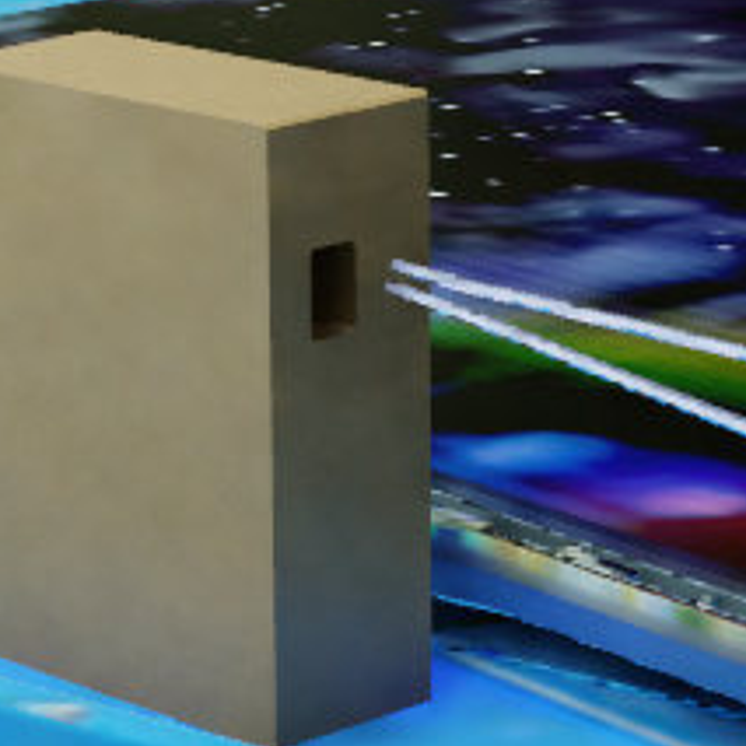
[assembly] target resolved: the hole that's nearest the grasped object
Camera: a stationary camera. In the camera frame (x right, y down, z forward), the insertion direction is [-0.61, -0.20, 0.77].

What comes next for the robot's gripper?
Tilt the grasped object's back end 4 deg toward the top of the picture and 7 deg to the near side, pivoting on its leading end. Turn it 21 deg counterclockwise, as seen from its back end. Shift the grasped object 2 mm toward the bottom of the picture and 1 mm to the near side. Then guide it straight in.
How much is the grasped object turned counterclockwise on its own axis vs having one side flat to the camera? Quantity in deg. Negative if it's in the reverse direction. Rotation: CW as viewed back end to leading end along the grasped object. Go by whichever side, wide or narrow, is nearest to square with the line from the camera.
1
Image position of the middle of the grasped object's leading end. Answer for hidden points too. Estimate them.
(391, 276)
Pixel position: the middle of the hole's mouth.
(333, 291)
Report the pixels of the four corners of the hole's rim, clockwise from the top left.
(310, 250), (355, 239), (356, 331), (311, 342)
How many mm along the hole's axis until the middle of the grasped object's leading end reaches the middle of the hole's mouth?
4 mm
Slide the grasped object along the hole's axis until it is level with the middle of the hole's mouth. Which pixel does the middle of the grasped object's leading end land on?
(352, 267)
